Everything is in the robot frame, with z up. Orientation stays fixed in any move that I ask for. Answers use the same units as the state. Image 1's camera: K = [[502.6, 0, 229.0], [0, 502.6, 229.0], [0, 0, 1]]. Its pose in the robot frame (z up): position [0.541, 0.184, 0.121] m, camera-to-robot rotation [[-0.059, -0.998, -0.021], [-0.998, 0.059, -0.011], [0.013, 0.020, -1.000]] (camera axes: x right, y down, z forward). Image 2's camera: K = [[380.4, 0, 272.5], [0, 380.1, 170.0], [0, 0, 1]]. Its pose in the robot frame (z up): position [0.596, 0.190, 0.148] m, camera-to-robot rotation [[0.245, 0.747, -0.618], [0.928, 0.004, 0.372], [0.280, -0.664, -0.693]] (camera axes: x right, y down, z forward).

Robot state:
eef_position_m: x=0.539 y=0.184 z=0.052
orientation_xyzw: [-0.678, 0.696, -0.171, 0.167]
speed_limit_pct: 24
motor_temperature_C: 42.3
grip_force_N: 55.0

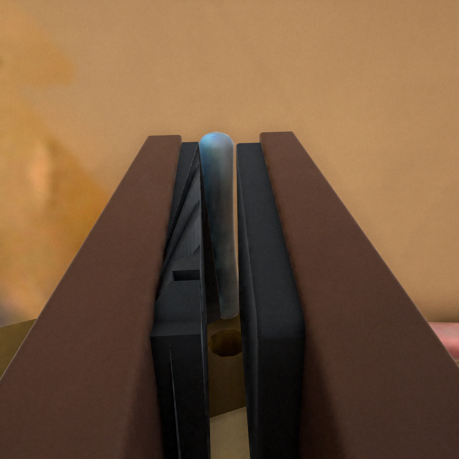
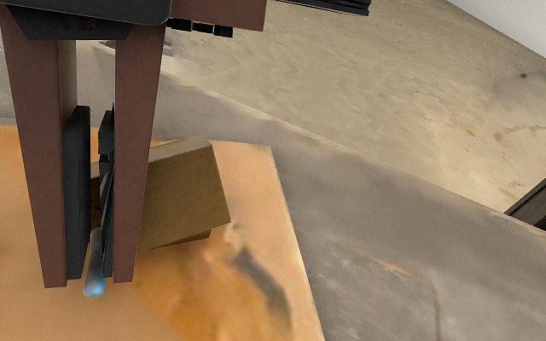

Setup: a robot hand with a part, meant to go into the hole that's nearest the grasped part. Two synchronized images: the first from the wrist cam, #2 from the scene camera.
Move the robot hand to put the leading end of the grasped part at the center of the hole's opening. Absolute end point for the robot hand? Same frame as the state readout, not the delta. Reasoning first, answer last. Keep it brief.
Now at x=0.539 y=0.184 z=0.052
Move by x=-0.004 y=0.000 z=0.004
x: 0.539 - 0.004 = 0.535
y: 0.184 + 0.000 = 0.184
z: 0.052 + 0.004 = 0.056
Answer: x=0.535 y=0.184 z=0.056
